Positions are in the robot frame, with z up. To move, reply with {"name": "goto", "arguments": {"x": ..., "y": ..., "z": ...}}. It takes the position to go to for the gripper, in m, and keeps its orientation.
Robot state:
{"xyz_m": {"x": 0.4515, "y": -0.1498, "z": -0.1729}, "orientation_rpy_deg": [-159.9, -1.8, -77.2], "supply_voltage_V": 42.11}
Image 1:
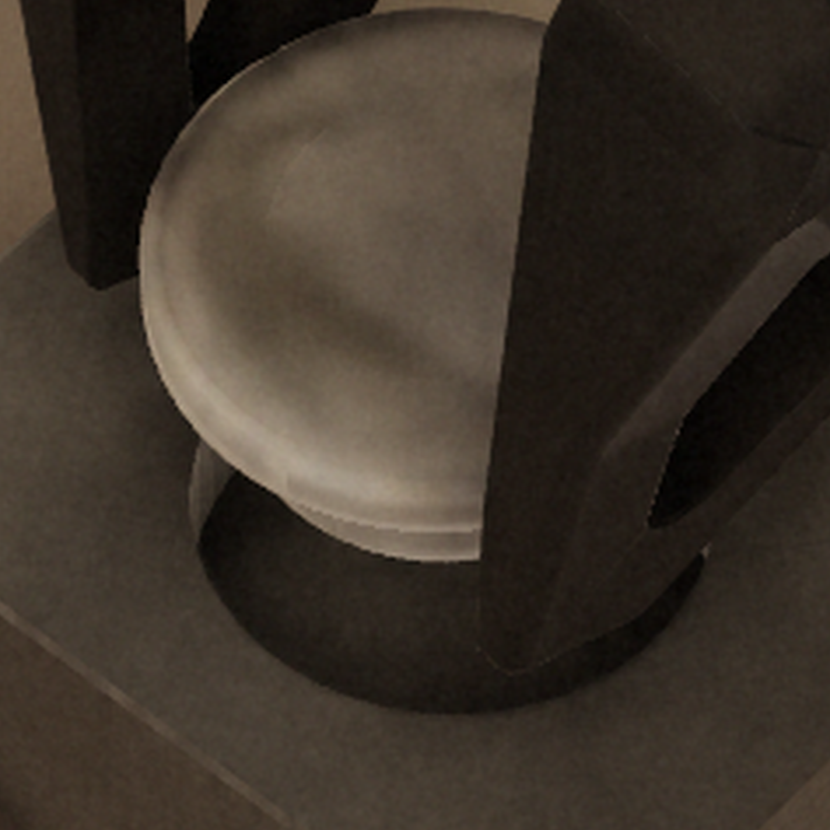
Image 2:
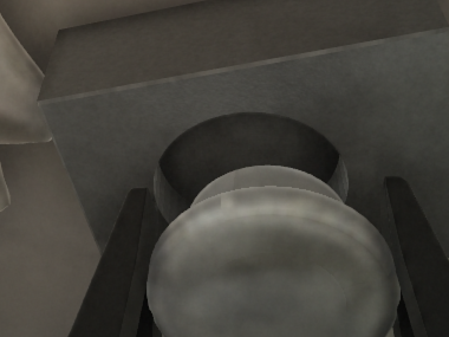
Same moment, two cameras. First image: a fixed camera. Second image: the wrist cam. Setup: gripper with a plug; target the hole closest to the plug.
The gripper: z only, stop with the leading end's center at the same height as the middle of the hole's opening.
{"name": "goto", "arguments": {"x": 0.4515, "y": -0.1498, "z": -0.1826}}
